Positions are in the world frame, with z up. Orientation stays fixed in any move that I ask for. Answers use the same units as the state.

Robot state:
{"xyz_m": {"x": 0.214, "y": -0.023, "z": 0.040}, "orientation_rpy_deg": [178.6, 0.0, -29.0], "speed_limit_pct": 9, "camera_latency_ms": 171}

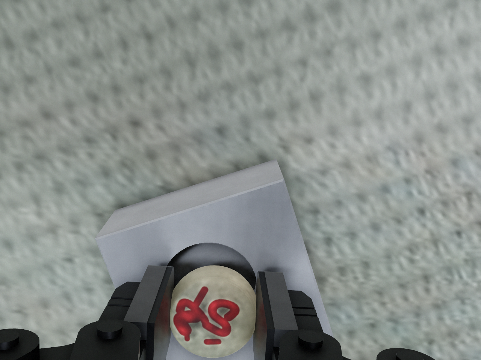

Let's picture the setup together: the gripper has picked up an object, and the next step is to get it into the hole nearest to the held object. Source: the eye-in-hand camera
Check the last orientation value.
[178.6, 0.0, -29.0]
